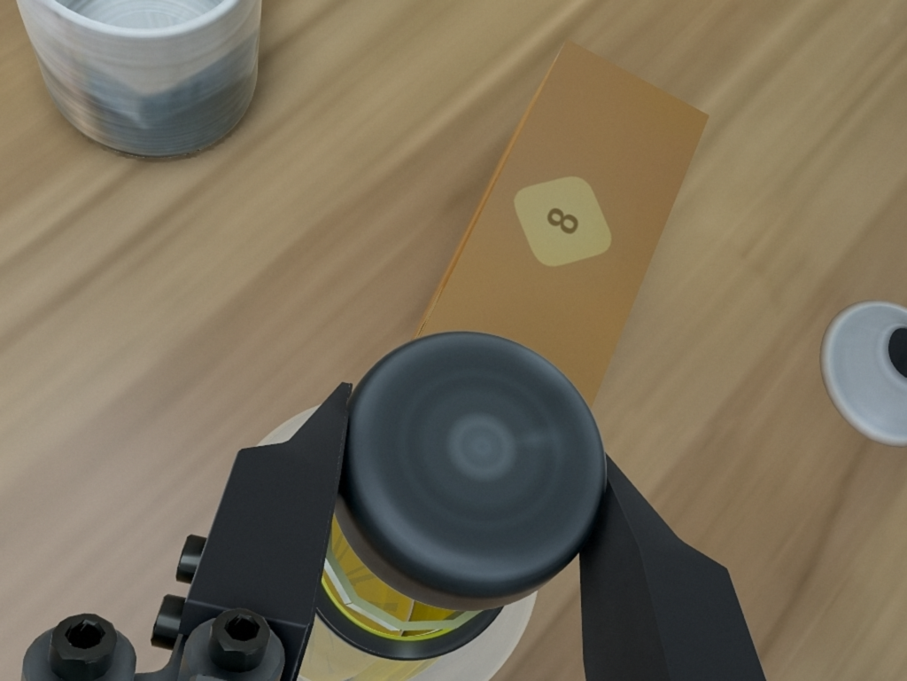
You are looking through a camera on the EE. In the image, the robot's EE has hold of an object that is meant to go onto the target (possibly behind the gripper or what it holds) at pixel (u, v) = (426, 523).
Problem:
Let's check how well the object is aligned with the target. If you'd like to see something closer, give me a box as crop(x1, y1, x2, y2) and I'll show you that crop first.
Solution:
crop(230, 261, 650, 681)
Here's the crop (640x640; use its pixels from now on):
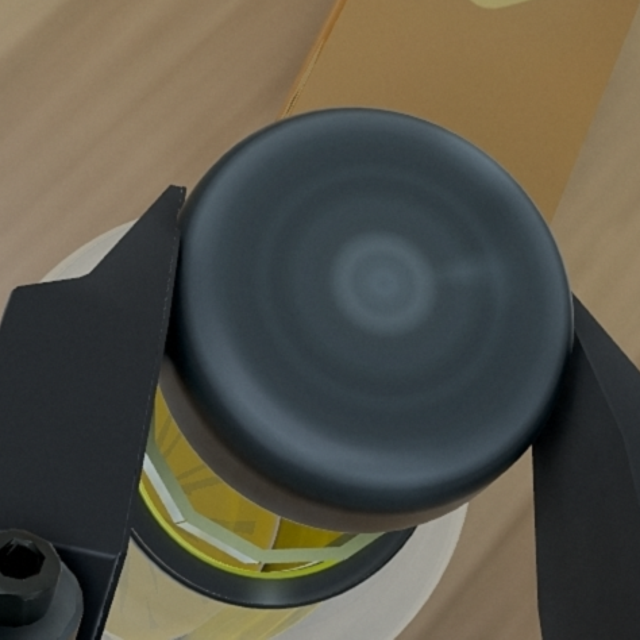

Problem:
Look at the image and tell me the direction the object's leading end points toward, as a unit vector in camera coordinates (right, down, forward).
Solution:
[-0.23, 0.44, 0.87]

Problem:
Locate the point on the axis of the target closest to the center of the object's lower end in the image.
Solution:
(331, 382)

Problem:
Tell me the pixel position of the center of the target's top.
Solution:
(298, 400)

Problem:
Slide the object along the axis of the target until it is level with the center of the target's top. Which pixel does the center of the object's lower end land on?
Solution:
(315, 352)

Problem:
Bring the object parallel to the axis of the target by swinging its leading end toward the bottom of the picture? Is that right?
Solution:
no

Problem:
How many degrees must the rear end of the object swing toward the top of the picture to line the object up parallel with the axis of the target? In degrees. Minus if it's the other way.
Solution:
-10

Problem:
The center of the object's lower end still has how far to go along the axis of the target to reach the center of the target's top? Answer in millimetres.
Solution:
Unclear from nearly end-on: probably 2 to 20 mm. A look from the side would help.

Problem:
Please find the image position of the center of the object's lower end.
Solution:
(350, 329)

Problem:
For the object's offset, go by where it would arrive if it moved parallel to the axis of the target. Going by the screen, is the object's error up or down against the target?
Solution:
The error is up on the screen.

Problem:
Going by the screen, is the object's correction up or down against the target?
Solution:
The correction is down on the screen.

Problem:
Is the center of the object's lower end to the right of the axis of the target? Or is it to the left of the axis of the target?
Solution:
right

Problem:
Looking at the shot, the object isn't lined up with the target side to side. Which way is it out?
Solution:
Right
